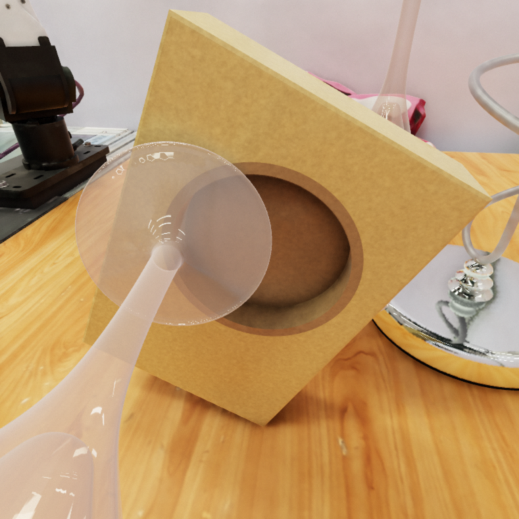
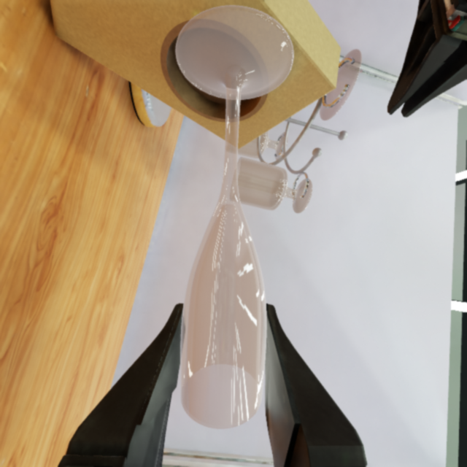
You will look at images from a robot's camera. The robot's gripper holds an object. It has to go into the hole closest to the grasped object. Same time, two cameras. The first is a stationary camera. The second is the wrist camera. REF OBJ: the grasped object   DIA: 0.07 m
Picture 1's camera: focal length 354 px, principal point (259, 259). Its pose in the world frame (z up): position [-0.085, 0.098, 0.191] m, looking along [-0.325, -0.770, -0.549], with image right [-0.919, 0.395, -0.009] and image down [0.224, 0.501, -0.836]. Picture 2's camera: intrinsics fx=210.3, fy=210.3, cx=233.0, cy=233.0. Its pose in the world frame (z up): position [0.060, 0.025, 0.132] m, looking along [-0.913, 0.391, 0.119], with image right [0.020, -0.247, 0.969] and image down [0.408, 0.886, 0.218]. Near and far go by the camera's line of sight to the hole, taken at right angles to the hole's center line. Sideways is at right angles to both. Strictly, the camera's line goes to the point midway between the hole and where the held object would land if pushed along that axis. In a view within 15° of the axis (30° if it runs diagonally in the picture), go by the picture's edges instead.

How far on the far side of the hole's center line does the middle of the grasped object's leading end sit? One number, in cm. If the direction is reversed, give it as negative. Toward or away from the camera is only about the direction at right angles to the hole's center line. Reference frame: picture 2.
-2.96
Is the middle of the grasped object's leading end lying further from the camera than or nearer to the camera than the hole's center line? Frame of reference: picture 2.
Nearer
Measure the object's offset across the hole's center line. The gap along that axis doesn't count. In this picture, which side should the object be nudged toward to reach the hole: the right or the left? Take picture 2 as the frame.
It should be nudged toward the left.
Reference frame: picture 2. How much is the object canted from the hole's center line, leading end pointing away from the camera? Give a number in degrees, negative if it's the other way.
-11.8
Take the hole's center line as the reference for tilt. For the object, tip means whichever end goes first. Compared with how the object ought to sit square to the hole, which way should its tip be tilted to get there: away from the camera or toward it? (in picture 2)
Away from the camera
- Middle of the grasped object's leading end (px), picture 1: (176, 241)
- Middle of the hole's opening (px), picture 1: (257, 262)
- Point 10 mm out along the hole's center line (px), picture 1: (252, 277)
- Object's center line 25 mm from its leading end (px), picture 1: (161, 269)
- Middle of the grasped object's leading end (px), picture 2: (234, 62)
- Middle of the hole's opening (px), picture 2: (215, 83)
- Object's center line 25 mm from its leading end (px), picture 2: (233, 104)
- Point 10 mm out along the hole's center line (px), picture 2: (212, 94)
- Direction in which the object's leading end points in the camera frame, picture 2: [0.04, -1.00, -0.06]
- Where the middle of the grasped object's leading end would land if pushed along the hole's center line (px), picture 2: (237, 50)
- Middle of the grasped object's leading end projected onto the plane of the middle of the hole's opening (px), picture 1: (185, 229)
